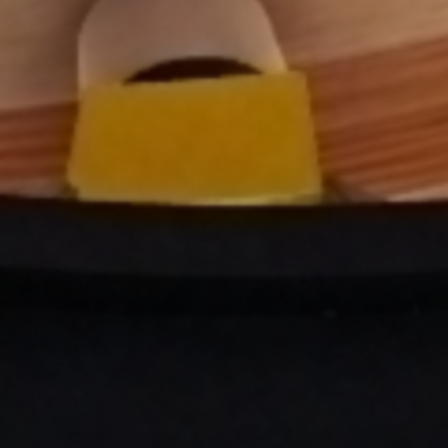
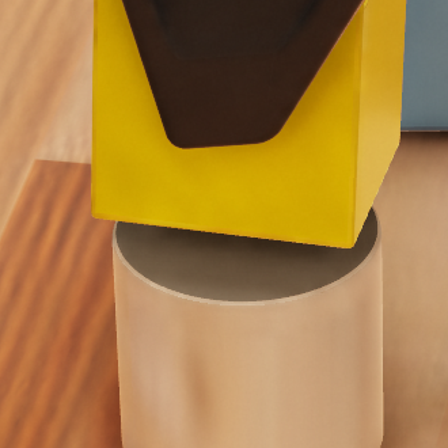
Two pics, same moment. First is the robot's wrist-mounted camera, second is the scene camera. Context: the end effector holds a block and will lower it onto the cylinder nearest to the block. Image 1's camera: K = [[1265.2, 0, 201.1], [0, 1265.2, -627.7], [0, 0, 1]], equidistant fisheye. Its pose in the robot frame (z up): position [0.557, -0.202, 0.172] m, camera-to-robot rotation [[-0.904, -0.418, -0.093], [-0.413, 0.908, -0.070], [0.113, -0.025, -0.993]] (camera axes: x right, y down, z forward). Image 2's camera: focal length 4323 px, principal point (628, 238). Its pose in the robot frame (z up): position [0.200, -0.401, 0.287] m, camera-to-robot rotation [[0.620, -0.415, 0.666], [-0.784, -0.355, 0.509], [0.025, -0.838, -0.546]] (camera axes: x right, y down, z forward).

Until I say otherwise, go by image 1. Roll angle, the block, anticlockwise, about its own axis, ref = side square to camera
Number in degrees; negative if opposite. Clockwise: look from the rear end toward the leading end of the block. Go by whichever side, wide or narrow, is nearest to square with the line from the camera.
6

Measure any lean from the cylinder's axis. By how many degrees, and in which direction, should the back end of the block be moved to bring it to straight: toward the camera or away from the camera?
2°, away from the camera

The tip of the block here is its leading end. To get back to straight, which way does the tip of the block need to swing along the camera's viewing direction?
Toward the camera

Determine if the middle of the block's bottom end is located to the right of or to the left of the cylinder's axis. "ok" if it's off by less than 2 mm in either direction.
ok

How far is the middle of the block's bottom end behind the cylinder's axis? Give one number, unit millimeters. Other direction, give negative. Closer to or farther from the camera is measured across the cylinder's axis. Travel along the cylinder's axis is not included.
0

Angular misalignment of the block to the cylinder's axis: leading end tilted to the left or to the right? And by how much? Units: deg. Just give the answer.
right, 7°

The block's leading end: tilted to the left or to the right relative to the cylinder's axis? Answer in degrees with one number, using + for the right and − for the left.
7

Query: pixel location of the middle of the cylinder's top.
(195, 146)

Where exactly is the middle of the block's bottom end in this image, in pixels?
(204, 168)

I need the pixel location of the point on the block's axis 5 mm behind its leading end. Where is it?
(203, 189)

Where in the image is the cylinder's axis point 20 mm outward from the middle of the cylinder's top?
(213, 229)

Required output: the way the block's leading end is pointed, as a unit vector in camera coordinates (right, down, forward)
[0.00, 0.04, 1.00]

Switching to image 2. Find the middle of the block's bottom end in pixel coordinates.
(248, 181)

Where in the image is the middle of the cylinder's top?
(247, 227)

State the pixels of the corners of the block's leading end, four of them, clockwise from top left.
(150, 114), (400, 143), (352, 253), (89, 220)

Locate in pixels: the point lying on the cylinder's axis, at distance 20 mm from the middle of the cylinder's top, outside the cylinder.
(242, 76)

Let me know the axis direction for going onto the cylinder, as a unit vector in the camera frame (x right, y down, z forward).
[-0.02, 0.84, 0.55]

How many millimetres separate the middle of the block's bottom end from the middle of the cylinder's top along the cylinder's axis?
7 mm

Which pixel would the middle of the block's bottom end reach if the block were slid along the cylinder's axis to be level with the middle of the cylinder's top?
(249, 230)

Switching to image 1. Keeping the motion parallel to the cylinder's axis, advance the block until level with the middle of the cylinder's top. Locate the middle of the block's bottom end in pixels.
(198, 143)
